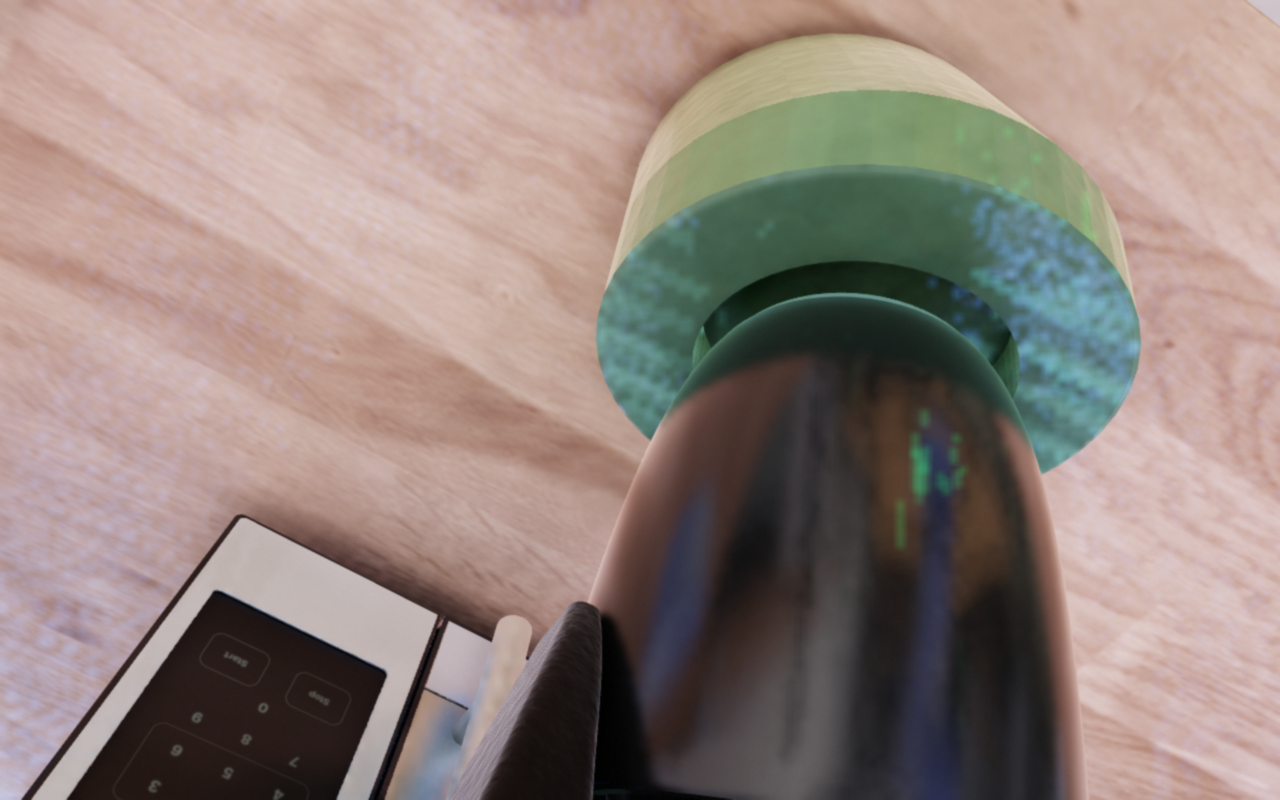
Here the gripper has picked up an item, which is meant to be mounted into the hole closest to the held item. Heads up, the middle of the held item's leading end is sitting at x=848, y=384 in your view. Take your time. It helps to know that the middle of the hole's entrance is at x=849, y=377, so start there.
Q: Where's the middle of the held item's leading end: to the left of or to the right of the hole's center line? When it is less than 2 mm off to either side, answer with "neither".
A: neither
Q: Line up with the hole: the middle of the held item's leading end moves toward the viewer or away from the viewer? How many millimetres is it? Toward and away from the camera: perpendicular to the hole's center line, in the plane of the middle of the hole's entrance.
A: 6 mm away
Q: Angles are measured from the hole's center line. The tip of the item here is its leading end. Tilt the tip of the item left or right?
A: Left
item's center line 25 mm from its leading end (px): x=837, y=479
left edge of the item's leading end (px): x=716, y=374
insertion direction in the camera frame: [0.17, -0.78, 0.60]
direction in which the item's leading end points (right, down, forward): [0.22, -0.78, 0.59]
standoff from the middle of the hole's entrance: 7 mm
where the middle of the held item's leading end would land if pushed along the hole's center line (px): x=849, y=361
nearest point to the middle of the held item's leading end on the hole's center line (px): x=848, y=401
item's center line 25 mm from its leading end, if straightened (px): x=844, y=480
